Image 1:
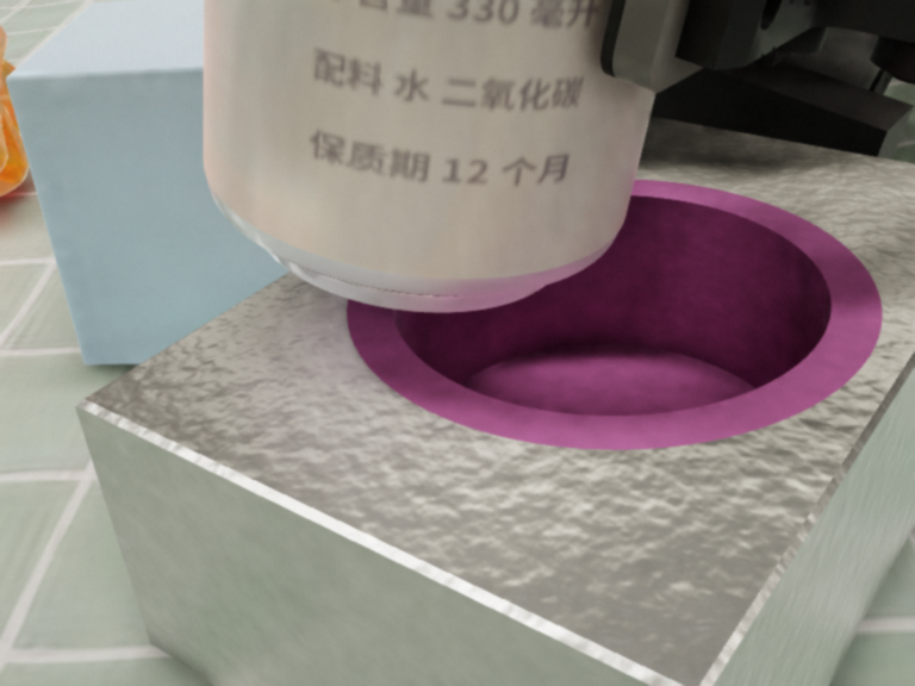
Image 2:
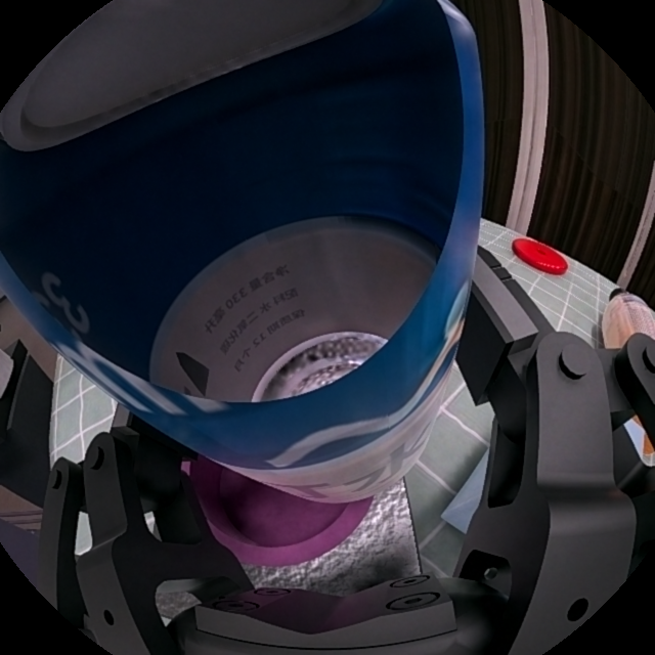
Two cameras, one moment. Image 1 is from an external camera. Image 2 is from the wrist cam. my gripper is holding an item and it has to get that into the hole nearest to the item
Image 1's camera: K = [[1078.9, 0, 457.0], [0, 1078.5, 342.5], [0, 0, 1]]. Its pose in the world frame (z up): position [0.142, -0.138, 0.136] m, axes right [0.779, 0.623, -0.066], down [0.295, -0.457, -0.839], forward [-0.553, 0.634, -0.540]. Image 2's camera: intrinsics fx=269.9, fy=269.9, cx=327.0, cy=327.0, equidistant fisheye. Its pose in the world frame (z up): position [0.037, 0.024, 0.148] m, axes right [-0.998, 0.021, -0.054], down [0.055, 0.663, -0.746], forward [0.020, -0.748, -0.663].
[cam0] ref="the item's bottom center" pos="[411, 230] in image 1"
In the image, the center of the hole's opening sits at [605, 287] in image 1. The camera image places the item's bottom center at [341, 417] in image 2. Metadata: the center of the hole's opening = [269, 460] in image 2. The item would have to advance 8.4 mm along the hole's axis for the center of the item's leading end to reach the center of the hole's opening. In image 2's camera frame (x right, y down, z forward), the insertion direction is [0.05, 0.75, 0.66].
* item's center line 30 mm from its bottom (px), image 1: [434, 47]
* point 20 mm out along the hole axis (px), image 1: [607, 169]
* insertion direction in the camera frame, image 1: [0.07, 0.84, 0.54]
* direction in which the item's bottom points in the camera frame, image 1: [-0.13, 0.82, 0.55]
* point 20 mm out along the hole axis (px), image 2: [254, 438]
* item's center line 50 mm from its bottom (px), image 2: [301, 330]
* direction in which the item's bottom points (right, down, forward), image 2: [0.22, 0.65, 0.73]
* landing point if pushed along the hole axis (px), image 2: [341, 428]
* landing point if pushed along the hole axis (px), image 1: [416, 276]
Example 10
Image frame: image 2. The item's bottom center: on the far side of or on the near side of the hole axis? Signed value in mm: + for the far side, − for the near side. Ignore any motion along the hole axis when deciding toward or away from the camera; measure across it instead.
+4.9
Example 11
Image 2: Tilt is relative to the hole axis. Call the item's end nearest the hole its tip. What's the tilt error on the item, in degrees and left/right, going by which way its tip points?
11° right
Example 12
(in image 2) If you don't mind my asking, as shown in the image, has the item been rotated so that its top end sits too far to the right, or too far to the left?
Its top end sits 11° too far to the left.
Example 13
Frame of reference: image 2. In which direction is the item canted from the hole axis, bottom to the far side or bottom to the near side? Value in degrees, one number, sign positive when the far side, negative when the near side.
+3
